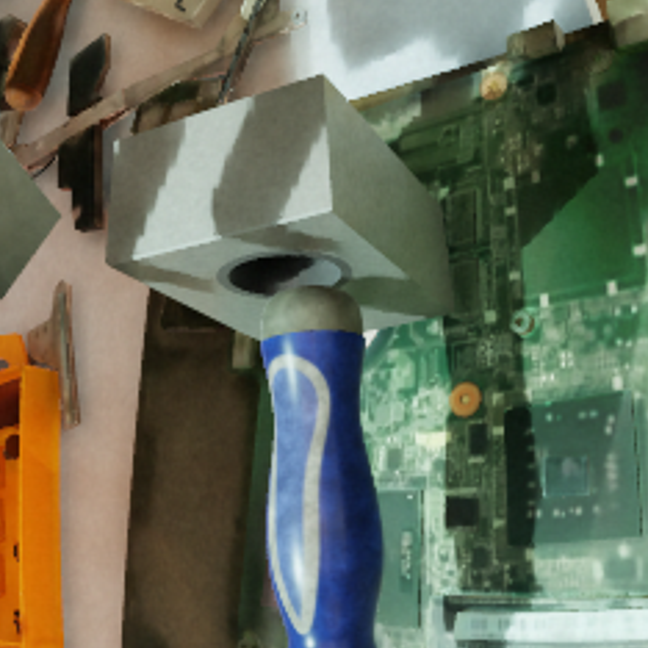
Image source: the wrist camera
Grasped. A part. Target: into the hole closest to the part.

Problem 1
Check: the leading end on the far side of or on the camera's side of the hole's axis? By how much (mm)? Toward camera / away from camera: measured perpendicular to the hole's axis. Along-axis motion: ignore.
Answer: far side, 2 mm
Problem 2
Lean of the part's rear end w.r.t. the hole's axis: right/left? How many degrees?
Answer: right, 1°
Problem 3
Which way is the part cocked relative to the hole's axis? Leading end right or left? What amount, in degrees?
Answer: left, 1°
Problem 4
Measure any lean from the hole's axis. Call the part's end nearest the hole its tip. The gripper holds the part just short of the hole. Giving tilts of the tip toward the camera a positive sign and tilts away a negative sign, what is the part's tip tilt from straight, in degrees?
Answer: +4°
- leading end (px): (310, 289)
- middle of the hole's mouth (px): (284, 276)
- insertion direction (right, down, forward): [-0.05, -0.84, 0.54]
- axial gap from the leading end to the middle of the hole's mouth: 3 mm
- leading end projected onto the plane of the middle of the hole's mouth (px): (309, 279)
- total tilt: 4°
